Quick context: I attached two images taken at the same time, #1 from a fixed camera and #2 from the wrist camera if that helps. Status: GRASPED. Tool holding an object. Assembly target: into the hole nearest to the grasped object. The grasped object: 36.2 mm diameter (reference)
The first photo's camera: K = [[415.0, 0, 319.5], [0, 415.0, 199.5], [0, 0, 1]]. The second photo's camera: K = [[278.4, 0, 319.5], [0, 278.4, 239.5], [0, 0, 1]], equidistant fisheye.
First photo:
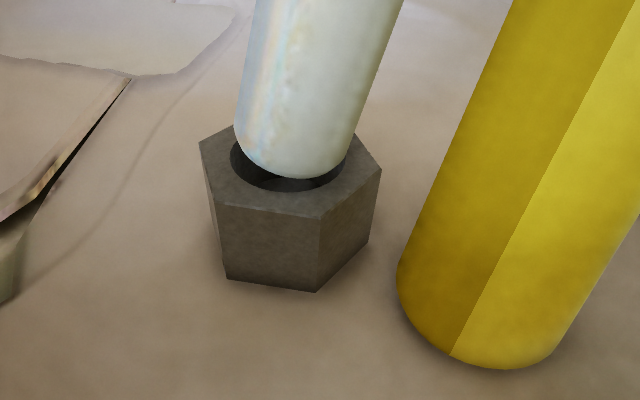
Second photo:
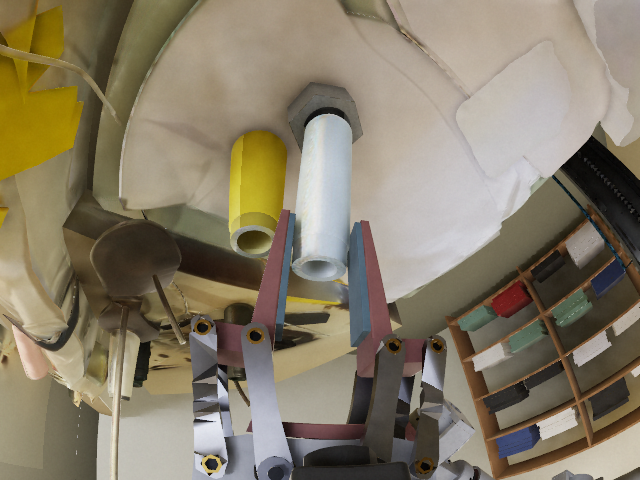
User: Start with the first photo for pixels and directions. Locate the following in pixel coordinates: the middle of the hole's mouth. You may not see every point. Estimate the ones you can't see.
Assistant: (288, 154)

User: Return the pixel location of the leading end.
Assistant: (289, 140)

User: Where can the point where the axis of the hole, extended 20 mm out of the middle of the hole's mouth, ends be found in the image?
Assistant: (288, 99)

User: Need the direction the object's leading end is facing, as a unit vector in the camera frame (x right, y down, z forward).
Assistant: [-0.26, 0.65, 0.71]

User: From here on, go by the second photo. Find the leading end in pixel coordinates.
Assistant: (328, 132)

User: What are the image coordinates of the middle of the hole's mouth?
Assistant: (327, 128)

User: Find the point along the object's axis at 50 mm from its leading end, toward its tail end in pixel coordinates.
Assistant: (325, 174)

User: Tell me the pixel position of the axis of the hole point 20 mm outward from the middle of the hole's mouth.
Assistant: (331, 139)

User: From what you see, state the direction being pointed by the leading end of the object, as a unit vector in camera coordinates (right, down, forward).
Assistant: [0.06, -0.82, 0.56]

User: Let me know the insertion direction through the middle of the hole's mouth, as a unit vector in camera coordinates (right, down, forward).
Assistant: [-0.13, -0.74, 0.66]

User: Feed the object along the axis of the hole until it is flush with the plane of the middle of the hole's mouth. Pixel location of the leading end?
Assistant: (327, 129)

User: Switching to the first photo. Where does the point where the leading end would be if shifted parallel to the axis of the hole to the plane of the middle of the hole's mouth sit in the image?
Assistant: (289, 153)

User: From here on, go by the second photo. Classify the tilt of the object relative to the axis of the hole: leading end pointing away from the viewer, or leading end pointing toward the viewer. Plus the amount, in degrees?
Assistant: Toward, 4 degrees

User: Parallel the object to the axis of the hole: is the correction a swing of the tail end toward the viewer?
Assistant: Yes

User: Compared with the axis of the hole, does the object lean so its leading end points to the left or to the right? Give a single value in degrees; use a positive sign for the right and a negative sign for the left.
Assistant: 13

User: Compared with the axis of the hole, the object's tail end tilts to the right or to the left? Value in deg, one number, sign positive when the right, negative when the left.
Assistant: -13

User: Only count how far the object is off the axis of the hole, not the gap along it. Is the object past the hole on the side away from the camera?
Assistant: Yes

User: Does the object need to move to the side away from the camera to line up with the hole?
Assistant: No
